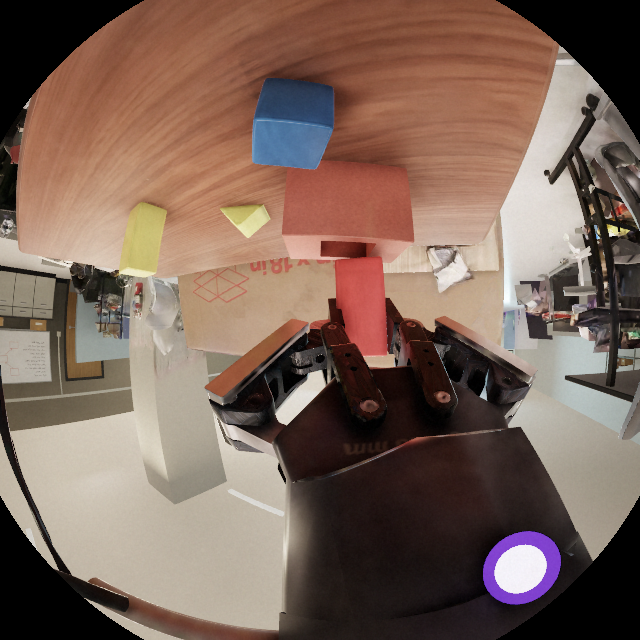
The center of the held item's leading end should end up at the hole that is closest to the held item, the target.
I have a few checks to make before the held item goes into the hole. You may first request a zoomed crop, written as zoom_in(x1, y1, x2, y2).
zoom_in(240, 170, 440, 370)
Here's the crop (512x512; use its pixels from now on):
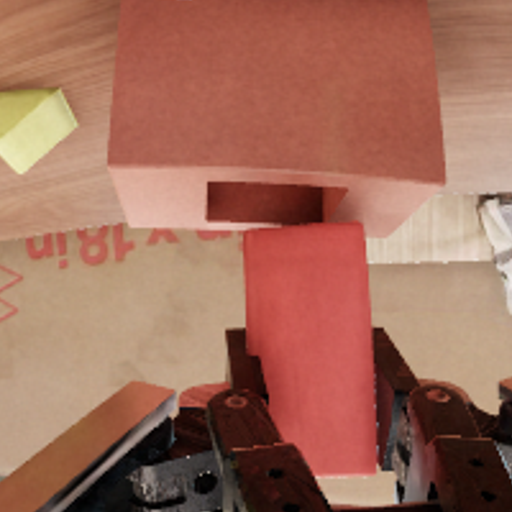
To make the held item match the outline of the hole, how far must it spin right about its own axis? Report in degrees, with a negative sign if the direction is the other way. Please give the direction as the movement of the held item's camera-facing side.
13
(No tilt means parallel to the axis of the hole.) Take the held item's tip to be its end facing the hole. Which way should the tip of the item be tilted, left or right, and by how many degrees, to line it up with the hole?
Right, 3 degrees
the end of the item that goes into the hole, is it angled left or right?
left
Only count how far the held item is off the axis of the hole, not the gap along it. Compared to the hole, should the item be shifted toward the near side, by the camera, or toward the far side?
Toward the near side, 8.9 mm.
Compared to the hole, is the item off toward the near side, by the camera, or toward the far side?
Toward the far side, 8.9 mm.
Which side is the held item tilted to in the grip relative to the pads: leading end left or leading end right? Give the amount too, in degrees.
1 degree left
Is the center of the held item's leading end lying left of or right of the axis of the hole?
right
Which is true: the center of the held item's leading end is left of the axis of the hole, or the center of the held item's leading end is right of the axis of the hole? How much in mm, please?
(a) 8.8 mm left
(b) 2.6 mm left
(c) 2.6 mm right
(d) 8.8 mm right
d
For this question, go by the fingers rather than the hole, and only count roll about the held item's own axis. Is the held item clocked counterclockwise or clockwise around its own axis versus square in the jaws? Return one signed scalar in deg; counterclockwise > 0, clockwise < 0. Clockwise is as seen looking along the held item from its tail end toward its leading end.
13
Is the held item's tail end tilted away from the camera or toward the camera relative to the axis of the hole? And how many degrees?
0 degrees
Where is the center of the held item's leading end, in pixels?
[306, 238]
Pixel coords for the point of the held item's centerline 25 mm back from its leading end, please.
[311, 333]
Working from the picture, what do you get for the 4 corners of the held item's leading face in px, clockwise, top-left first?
[241, 227], [364, 218], [361, 248], [257, 255]
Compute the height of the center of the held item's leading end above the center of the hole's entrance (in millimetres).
5.9
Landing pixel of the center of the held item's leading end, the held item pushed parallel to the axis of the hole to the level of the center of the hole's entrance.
[306, 216]
